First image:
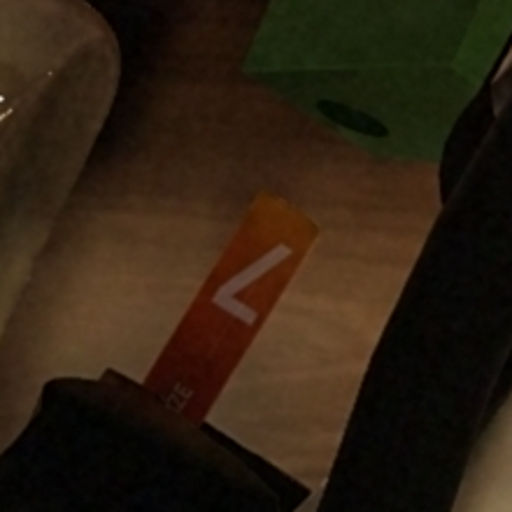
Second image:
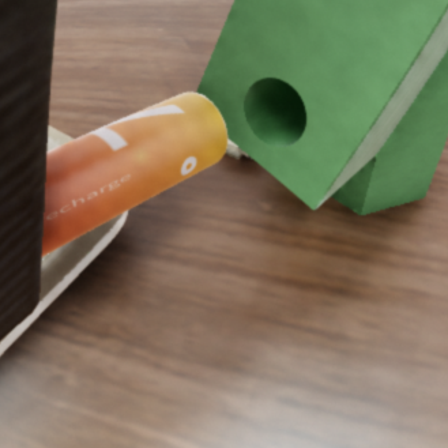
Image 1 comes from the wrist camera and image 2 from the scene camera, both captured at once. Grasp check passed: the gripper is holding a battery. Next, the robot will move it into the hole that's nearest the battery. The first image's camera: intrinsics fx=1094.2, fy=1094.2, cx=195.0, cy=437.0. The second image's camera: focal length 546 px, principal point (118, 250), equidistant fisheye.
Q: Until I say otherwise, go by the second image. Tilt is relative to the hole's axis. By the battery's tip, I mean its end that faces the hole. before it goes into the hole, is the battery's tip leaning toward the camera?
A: yes
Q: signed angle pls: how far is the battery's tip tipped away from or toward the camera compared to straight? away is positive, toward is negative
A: -9°
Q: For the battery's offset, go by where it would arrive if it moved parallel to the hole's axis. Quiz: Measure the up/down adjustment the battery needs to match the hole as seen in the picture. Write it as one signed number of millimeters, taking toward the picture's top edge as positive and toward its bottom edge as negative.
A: -3 mm
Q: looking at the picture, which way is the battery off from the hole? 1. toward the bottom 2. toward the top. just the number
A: 2
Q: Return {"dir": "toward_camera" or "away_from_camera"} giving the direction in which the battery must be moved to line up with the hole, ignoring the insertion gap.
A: {"dir": "toward_camera"}
